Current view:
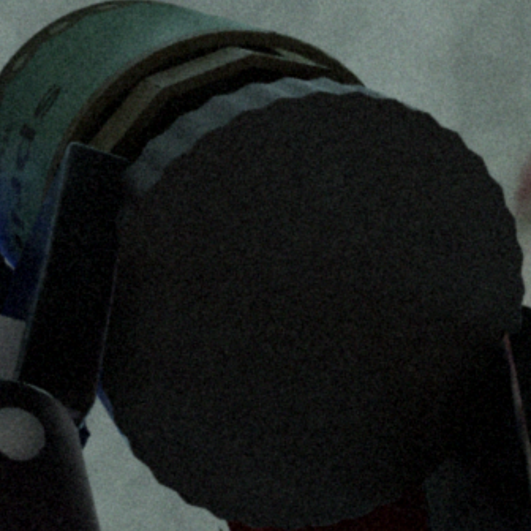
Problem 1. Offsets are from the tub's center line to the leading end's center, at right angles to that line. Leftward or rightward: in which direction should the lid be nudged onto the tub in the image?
Leftward

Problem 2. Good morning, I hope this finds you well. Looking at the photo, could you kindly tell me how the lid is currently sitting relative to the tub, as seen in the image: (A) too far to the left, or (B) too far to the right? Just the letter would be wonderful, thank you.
B

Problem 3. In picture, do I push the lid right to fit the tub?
No

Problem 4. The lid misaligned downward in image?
Yes

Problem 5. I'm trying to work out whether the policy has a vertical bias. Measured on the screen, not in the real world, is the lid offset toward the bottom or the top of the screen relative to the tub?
Bottom

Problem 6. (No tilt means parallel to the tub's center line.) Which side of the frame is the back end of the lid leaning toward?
Left
